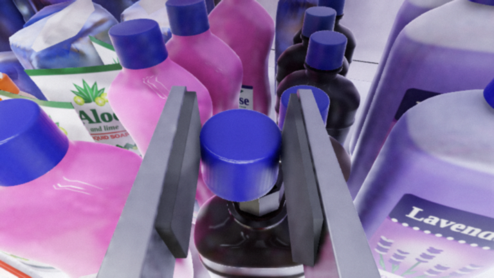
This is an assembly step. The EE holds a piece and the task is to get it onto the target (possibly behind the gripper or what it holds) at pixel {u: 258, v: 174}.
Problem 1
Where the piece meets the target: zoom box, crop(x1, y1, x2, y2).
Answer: crop(150, 110, 290, 250)
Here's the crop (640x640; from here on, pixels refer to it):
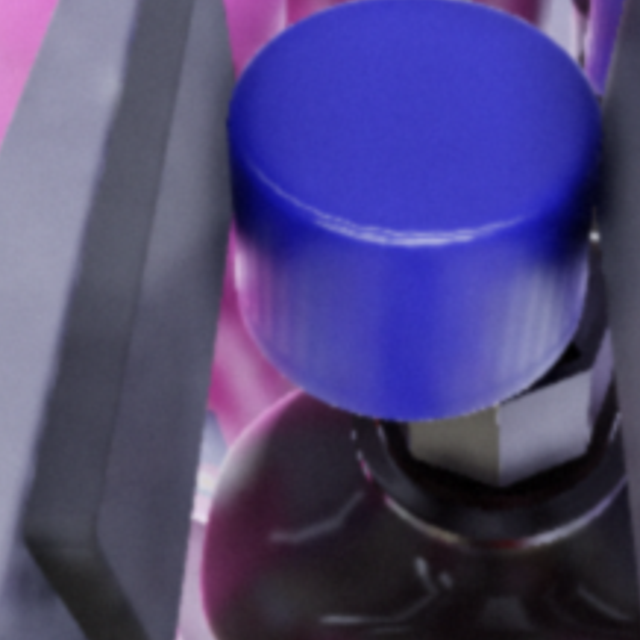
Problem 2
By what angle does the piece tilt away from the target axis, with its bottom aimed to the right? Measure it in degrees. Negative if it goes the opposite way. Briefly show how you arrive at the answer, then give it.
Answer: Bottom at [411, 272]
10 mm back along its center line: [414, 188]
If it were straight, that would be at [403, 190]
The difference has a component of 10.5 px to the right
At about 13.07 px/mm, that's 10.5 / 13.07 = 0.8 mm
Its top leans asin(0.8 / 10) = 5° that way, so its bottom points to the left
Final answer: -5
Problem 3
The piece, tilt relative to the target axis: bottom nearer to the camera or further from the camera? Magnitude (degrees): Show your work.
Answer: If it were straight, the piece would be seen about 38° from end-on
It's seen about 40° from end-on
Its top leans 40 - 38 = 2° further from the camera, so its bottom points nearer to the camera
Final answer: Nearer, 2 degrees
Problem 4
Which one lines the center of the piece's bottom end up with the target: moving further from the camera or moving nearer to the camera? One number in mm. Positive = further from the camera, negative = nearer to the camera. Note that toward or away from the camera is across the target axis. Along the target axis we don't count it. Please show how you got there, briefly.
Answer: Bottom at [411, 272], target at [494, 293]
Gap along the axis ≈ 10.4 mm
Pushed straight on, it lands at [418, 345]
Its miss has a component of 48.0 px nearer to the camera
Scale that way ≈ 9.08 px/mm
Offset = 48.0 / 9.08 = 5.3 mm
Final answer: 5.3
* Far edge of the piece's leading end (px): [409, 151]
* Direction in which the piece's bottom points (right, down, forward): [-0.04, 0.73, 0.68]
